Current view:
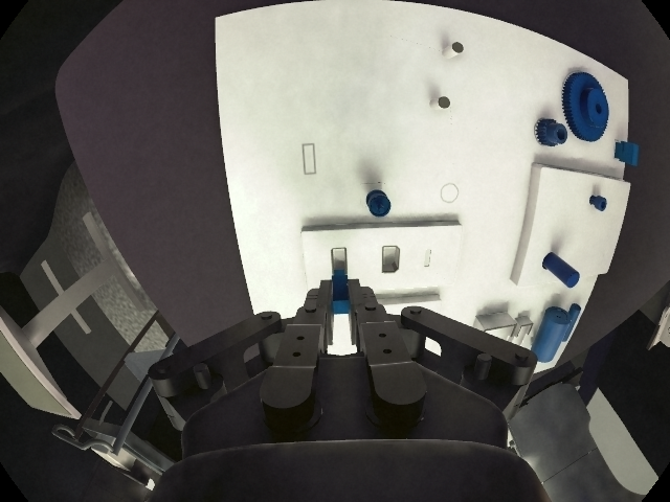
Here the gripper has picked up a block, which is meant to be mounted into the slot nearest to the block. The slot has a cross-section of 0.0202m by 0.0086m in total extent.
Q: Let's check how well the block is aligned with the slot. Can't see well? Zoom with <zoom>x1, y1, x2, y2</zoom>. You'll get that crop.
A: <zoom>280, 230, 390, 340</zoom>
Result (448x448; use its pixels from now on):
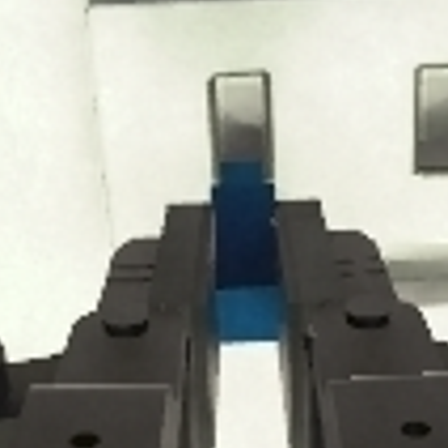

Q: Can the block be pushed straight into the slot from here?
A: Yes. It's lined up and straight, so push it straight in.

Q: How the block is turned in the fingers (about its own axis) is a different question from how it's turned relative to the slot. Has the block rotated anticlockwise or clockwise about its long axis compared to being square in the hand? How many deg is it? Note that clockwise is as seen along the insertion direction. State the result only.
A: 3 degrees anticlockwise
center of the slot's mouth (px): (242, 129)
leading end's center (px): (245, 209)
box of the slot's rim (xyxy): [214, 75, 268, 181]
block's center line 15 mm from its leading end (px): (249, 267)
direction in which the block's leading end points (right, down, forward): [-0.01, -0.45, 0.89]
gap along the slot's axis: 26.6 mm
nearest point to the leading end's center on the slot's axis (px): (246, 210)
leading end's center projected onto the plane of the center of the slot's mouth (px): (242, 129)
